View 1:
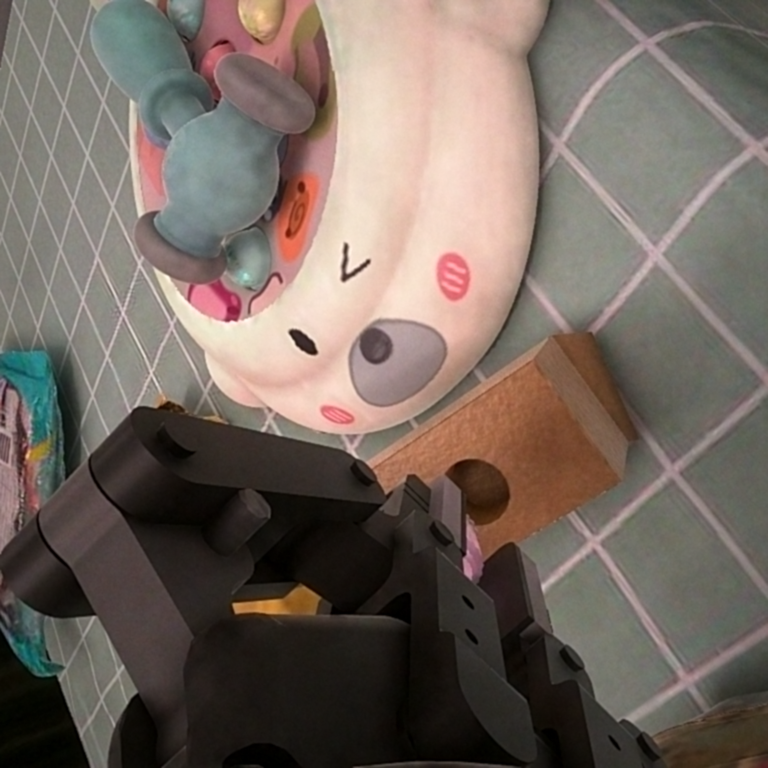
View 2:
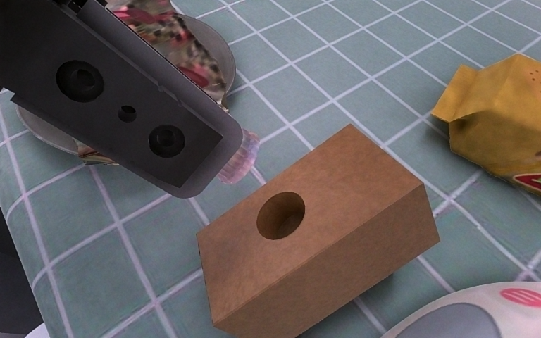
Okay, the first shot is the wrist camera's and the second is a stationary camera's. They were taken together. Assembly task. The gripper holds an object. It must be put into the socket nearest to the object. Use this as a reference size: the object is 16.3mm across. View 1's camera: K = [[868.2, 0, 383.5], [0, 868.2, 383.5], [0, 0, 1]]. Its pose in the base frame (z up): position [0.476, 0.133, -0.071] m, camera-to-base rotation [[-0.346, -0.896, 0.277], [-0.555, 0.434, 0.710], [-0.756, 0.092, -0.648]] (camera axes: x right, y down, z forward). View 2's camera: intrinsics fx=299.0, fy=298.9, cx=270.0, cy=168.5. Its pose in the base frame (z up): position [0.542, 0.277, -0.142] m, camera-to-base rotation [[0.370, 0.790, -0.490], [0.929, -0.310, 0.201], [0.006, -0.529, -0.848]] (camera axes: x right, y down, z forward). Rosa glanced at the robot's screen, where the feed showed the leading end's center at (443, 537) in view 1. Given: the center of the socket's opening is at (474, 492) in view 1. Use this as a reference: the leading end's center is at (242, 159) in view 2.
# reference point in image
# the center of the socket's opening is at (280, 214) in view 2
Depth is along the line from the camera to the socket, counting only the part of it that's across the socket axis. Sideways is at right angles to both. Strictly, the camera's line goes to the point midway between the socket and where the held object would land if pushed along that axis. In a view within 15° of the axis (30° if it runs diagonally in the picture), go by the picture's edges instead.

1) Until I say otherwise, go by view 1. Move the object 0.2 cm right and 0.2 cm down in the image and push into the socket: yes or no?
No. That move goes the wrong way. Swing the object's rear end 18° left and 5° down in the image, pivoting on its leading end. Shift the object 0.2 cm right and 0.2 cm up in the image. Then slide it straight in.
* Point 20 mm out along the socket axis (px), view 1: (457, 519)
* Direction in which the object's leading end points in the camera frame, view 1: [0.00, -0.15, 0.99]
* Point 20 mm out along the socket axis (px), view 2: (248, 180)
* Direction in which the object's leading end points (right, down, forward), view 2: [0.74, 0.47, 0.48]
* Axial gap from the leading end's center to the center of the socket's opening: 2.7 cm
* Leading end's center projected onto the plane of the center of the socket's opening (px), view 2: (286, 209)
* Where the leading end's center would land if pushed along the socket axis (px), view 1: (467, 499)
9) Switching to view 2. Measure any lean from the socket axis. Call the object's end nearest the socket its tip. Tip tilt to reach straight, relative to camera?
10° away from the camera.
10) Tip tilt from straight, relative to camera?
10° toward the camera.
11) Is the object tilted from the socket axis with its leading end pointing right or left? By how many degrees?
Right, 15°
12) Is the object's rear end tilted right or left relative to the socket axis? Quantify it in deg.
Left, 15°
